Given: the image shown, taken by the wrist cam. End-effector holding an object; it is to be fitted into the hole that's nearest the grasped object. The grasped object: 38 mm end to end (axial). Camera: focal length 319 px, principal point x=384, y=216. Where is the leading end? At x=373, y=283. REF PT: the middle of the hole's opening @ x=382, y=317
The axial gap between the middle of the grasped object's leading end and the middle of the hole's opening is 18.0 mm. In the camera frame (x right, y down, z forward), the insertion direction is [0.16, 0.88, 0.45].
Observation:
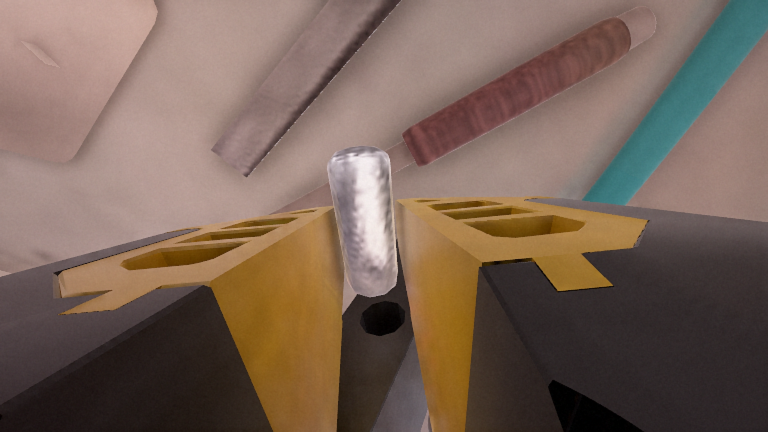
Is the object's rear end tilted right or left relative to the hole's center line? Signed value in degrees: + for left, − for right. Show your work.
Leading end at x=373, y=283
30 mm back along its center line: x=361, y=184
If it were straight, that would be at x=351, y=182
The difference has a component of 9.5 px right
At about 4.36 px/mm, that's 9.5 / 4.36 = 2.2 mm
Its rear end leans asin(2.2 / 30) = 4° that way, so its leading end points left
Answer: -4
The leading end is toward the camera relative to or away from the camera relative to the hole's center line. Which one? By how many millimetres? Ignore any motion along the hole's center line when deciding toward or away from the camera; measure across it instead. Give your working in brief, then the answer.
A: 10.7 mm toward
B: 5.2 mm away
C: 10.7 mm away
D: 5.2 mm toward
Leading end at x=373, y=283, hole at x=382, y=317
Gap along the axis ≈ 18.0 mm
Pushed straight in, it lands at x=384, y=329
Its miss has a component of 12.5 px toward the camera
Scale that way ≈ 2.42 px/mm
Offset = 12.5 / 2.42 = 5.2 mm
Answer: D
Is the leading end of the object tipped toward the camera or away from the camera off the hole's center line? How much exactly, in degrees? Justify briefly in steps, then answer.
Leading end at x=373, y=283
30 mm back along its center line: x=361, y=184
If it were straight, that would be at x=351, y=182
The difference has a component of 3.5 px toward the camera
At about 1.52 px/mm, that's 3.5 / 1.52 = 2.3 mm
Its rear end leans asin(2.3 / 30) = 4° that way, so its leading end points away from the camera
Answer: Away, 4 degrees
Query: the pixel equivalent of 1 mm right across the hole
3.2
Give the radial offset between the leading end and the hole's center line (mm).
5.2 mm
